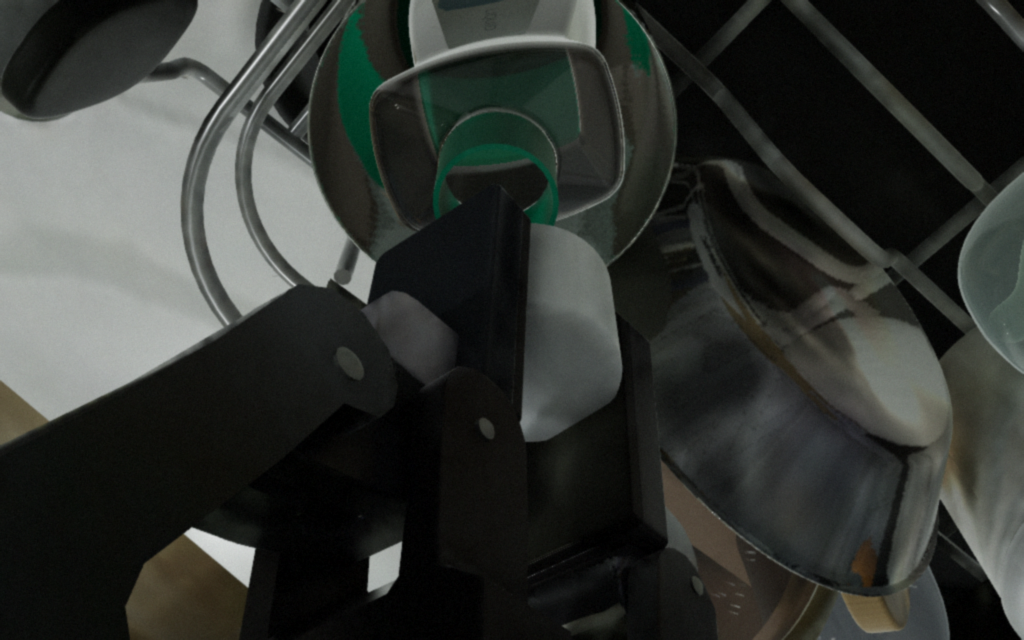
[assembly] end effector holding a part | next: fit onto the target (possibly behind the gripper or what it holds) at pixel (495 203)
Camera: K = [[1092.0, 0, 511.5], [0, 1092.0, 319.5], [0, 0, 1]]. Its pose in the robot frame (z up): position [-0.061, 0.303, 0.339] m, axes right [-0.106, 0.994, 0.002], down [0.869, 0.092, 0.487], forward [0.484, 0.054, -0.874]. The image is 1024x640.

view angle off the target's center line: 23 degrees
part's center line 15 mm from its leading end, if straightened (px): [528, 348]
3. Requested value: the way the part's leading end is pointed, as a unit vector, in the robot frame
[-0.14, -0.03, -0.99]
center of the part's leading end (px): [527, 293]
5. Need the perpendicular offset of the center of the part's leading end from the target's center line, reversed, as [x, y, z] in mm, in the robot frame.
[-1.3, -4.8, 0.0]
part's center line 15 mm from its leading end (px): [530, 362]
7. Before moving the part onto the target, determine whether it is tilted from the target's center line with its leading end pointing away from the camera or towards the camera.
towards
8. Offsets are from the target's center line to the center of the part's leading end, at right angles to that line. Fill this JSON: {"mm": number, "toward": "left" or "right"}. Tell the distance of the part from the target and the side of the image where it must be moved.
{"mm": 5, "toward": "left"}
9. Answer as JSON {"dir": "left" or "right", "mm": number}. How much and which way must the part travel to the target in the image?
{"dir": "left", "mm": 5}
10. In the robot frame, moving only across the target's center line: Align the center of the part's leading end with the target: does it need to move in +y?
no
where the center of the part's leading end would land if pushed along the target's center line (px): [524, 213]
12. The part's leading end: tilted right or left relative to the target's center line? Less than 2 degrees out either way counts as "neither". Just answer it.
neither
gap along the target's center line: 28 mm
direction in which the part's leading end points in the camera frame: [-0.02, -0.61, 0.79]
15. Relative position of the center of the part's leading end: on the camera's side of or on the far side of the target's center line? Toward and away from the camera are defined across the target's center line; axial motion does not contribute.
far side
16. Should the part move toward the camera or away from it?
toward
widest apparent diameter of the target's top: 126 px
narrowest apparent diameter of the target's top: 115 px
